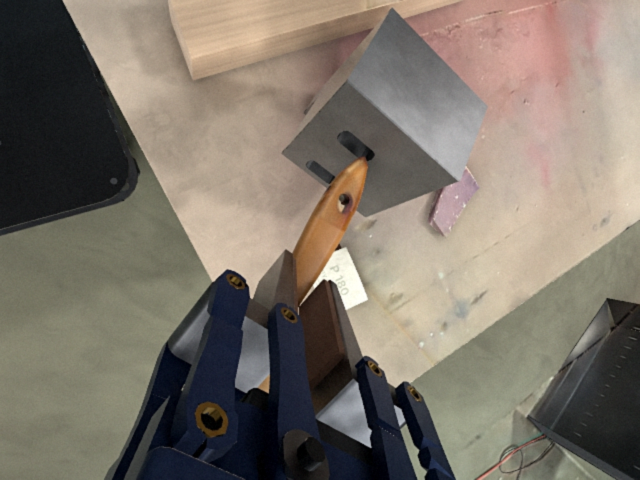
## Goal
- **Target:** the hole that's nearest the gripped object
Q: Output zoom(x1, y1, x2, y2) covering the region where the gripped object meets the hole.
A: zoom(300, 90, 450, 240)
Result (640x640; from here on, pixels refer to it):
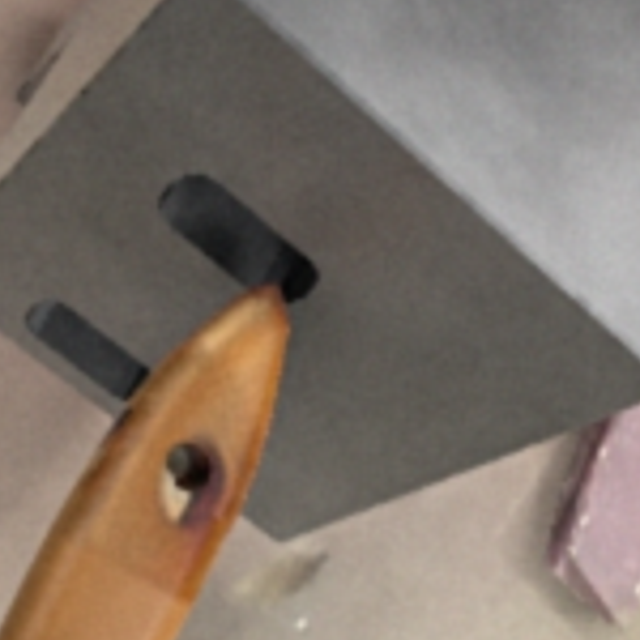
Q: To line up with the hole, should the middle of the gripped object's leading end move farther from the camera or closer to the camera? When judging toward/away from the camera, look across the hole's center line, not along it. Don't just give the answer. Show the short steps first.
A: Leading end at (272, 289), hole at (238, 242)
Gap along the axis ≈ 2.4 mm
Pushed straight in, it lands at (278, 276)
Its miss has a component of 11.1 px farther from the camera
Scale that way ≈ 4.72 px/mm
Offset = 11.1 / 4.72 = 2.4 mm
=> closer
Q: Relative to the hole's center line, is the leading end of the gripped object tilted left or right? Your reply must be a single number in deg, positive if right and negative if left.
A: 1
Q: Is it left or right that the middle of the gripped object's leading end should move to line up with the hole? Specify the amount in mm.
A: left, 7.0 mm
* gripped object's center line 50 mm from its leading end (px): (107, 591)
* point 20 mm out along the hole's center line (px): (176, 354)
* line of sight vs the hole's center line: 52°
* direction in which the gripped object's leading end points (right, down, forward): [0.45, -0.83, 0.35]
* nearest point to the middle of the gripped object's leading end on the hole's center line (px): (231, 254)
